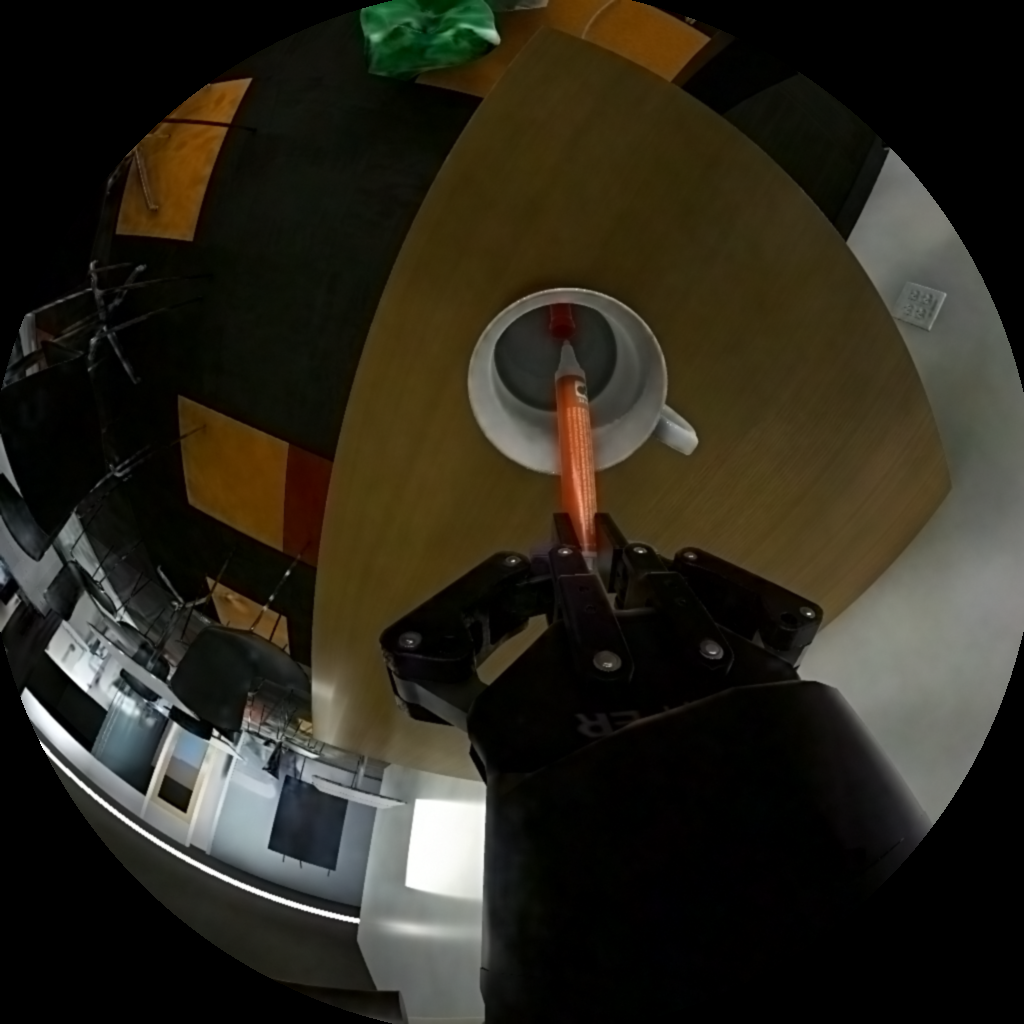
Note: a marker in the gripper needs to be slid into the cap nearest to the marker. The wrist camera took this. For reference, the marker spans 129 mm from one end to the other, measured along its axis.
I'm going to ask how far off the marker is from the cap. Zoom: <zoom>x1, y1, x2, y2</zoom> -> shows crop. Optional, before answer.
<zoom>510, 290, 610, 390</zoom>
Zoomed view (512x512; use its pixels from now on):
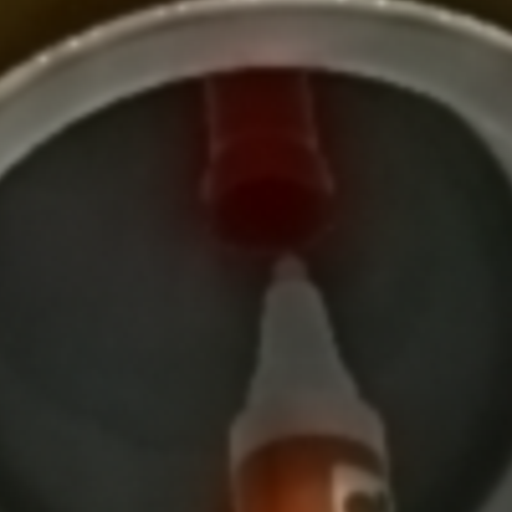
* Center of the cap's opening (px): (269, 213)
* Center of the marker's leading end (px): (288, 263)
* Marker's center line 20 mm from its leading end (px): (302, 399)
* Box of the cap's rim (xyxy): [214, 177, 324, 247]
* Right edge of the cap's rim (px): (325, 209)
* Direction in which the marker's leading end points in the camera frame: [0.00, -0.97, 0.24]
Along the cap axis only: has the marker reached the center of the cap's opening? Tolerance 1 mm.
No
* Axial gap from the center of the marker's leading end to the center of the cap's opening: 6.2 mm
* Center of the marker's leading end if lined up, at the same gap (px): (273, 252)
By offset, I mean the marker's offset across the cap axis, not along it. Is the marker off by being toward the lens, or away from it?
Away from the lens, 2.0 mm.
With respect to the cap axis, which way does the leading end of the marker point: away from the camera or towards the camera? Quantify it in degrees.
1° away
